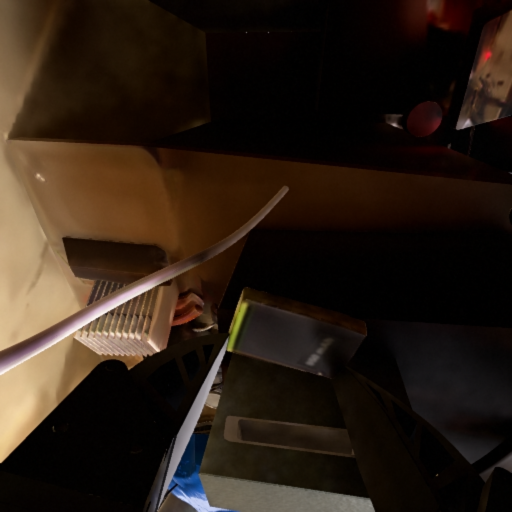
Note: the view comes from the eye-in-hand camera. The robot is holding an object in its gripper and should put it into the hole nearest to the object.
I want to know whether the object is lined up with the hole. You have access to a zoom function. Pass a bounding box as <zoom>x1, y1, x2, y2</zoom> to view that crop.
<zoom>150, 260, 390, 500</zoom>
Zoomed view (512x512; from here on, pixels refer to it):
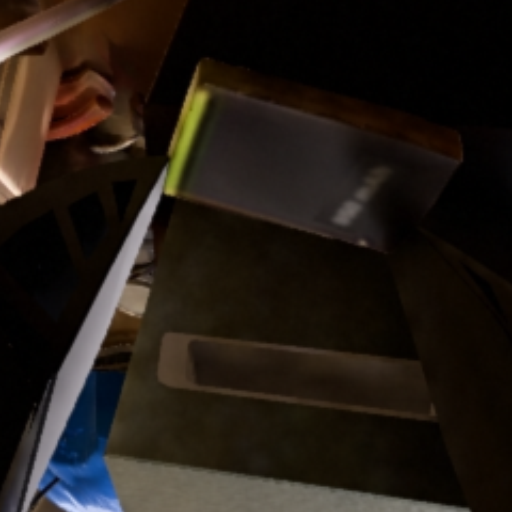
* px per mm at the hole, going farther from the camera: 4.4
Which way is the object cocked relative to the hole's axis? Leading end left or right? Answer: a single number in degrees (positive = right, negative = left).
-15
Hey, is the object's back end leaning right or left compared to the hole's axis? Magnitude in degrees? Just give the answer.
right, 15°
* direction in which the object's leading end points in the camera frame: [-0.19, 0.81, 0.56]
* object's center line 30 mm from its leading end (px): (314, 129)
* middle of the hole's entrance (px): (310, 375)
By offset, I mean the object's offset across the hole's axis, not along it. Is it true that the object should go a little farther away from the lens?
No
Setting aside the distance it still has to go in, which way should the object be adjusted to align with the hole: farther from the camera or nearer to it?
Nearer
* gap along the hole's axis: 36.7 mm
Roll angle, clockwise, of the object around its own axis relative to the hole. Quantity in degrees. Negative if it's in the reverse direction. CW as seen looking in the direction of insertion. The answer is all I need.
-1
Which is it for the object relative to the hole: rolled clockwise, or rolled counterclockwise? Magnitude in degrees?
counterclockwise, 1°
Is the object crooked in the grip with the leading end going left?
no
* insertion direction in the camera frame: [0.07, 0.87, 0.50]
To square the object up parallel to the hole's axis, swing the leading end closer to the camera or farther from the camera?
closer
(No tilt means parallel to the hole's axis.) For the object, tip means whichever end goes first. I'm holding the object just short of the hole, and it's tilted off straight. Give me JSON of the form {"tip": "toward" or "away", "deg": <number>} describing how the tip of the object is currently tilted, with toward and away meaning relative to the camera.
{"tip": "away", "deg": 4}
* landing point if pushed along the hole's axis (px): (283, 311)
